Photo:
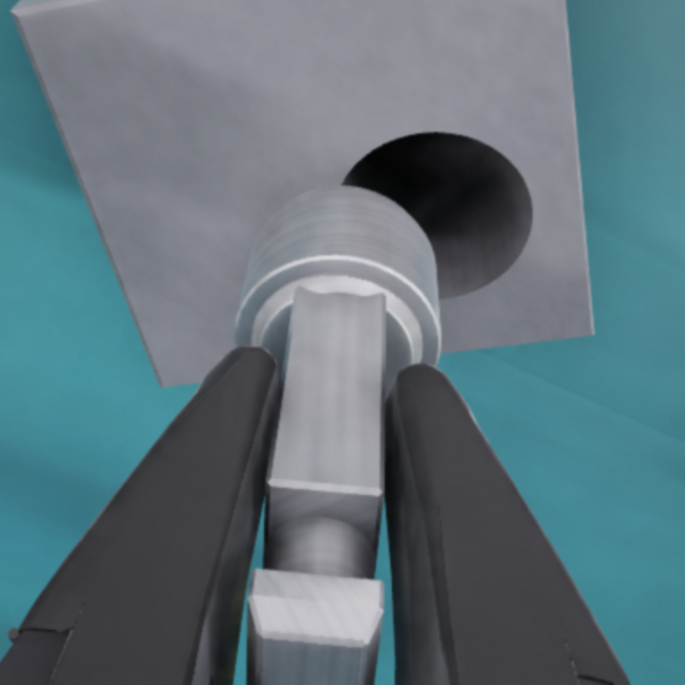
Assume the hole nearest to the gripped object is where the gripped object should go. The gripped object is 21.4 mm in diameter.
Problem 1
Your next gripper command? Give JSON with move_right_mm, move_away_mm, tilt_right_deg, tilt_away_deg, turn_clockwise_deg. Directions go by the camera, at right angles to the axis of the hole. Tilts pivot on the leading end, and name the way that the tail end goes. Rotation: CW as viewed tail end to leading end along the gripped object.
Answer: {"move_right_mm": 11.1, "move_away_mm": 6.5, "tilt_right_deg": 0, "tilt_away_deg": 2, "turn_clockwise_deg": 0}
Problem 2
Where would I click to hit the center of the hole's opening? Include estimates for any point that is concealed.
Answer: x=431, y=220
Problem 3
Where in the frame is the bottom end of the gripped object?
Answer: x=343, y=258
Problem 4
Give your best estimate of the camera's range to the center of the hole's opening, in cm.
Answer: 13.3 cm
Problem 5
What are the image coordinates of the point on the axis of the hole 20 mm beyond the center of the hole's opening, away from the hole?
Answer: x=437, y=310
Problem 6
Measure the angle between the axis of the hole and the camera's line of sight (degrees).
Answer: 32°
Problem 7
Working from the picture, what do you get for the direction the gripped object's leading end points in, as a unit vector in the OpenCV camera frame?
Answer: [0.08, -0.50, 0.86]
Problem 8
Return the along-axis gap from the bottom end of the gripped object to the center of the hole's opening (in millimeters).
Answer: 19 mm
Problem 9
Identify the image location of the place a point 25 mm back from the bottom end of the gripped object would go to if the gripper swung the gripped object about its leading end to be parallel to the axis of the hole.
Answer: x=332, y=405
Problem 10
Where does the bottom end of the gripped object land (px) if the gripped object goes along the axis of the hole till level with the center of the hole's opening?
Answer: x=349, y=179
